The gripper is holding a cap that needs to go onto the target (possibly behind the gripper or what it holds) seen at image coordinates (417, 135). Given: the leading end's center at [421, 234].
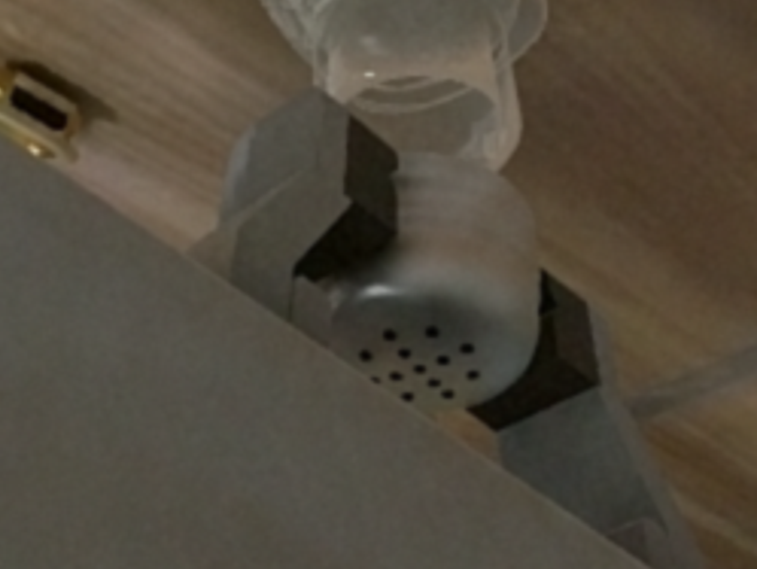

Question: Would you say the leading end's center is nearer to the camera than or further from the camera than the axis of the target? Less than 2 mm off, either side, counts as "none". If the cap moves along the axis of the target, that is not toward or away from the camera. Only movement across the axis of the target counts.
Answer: Further

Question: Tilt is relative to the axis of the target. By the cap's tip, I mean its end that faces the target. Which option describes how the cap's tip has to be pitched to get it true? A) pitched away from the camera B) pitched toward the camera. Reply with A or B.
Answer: B

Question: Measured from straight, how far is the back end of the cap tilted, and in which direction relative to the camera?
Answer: 5.7°, toward the camera

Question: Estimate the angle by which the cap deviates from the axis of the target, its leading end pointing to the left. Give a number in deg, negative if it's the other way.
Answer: -4.4

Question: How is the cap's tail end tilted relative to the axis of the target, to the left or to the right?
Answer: Left
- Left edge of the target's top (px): [312, 144]
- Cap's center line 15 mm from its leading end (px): [420, 320]
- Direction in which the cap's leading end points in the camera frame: [0.07, -0.60, 0.80]
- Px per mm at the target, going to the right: 7.0
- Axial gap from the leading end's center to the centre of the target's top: 9.1 mm
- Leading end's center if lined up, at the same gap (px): [421, 186]
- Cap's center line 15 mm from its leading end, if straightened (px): [429, 326]
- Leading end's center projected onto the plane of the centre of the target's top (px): [416, 184]
